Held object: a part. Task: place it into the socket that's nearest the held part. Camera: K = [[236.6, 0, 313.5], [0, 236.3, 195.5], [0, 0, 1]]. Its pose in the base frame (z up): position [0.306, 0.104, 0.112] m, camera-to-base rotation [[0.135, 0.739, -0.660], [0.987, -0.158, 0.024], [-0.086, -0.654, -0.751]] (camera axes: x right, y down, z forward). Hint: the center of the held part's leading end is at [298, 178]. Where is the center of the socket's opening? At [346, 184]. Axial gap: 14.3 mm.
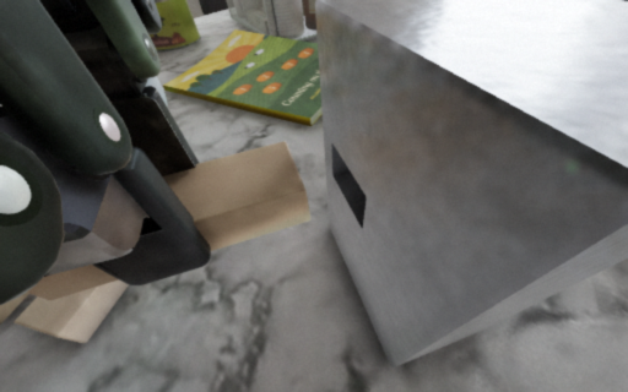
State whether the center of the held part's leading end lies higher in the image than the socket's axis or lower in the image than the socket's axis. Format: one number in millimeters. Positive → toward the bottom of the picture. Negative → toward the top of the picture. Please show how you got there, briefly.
Leading end at [298, 178], socket at [346, 184]
Gap along the axis ≈ 14.3 mm
Pushed straight in, it lands at [339, 167]
Its miss has a component of 18.1 px toward the top of the picture
Scale that way ≈ 3.03 px/mm
Offset = 18.1 / 3.03 = 6.0 mm
Final answer: -6.0
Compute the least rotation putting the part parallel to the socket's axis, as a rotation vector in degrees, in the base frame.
[0, 0, 0]
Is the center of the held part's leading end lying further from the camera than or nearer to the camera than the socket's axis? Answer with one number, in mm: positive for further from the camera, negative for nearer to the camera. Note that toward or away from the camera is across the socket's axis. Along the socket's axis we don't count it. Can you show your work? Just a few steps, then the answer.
Leading end at [298, 178], socket at [346, 184]
Gap along the axis ≈ 14.3 mm
Pushed straight in, it lands at [339, 167]
Its miss has a component of 2.2 px further from the camera
Scale that way ≈ 0.84 px/mm
Offset = 2.2 / 0.84 = 2.6 mm
Final answer: 2.6
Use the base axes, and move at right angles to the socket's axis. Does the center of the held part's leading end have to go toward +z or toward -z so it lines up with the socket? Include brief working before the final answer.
Move toward the bottom of the picture ≈ 6.0 mm, along [0.71, 0.12, -0.69]
Move further from the camera ≈ -2.7 mm, along [-0.68, -0.12, -0.73]
z: 6.0 × -0.69 + -2.7 × -0.73 = -2.2 mm
Final answer: -z
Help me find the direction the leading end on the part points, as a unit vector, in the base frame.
[-0.17, 0.99, 0.01]
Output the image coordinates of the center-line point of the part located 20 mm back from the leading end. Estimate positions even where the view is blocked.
[237, 196]
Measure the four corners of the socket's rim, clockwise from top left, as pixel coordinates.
[331, 141], [366, 197], [362, 229], [332, 175]
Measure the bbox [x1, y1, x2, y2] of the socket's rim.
[331, 141, 366, 229]
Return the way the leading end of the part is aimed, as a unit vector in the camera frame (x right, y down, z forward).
[0.95, -0.28, 0.13]
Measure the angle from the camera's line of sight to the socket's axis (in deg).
74
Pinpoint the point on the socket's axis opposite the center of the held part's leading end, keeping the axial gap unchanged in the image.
[304, 196]
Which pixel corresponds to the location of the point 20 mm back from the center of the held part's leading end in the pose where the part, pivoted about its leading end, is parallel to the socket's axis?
[237, 196]
